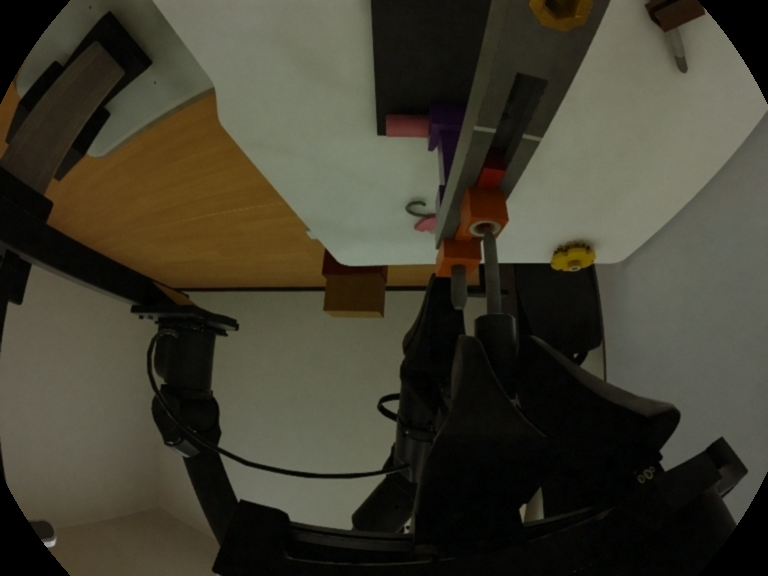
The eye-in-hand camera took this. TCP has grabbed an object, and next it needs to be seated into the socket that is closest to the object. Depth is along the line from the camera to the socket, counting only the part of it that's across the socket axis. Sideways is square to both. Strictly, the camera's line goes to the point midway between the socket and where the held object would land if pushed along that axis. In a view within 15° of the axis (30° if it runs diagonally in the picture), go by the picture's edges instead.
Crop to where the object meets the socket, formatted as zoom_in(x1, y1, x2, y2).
zoom_in(440, 200, 550, 310)
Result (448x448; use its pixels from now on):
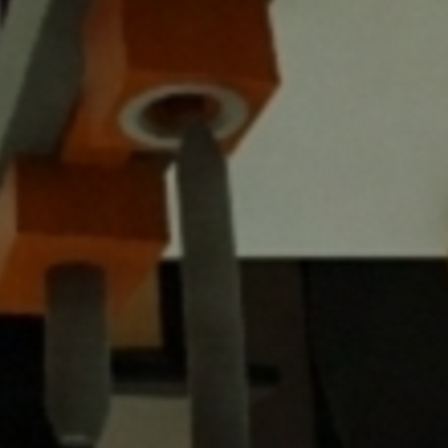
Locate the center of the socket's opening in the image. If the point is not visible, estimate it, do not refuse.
[183, 117]
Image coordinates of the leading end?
[196, 121]
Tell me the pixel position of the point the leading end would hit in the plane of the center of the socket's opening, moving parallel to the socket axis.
[194, 105]
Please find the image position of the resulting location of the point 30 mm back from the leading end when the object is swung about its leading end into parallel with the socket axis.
[218, 380]
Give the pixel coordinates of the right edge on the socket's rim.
[227, 113]
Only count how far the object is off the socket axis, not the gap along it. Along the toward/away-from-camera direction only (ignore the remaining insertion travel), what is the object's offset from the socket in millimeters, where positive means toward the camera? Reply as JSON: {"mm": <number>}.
{"mm": 2.6}
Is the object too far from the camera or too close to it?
Too close to the camera, by 2.6 mm.
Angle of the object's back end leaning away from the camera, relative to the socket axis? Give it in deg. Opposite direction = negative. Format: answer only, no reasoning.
1
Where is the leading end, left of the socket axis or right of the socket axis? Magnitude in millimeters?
Right, 1.5 mm
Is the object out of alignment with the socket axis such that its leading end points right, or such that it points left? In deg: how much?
0°
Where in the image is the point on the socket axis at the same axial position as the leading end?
[185, 133]
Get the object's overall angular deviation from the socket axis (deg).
1°
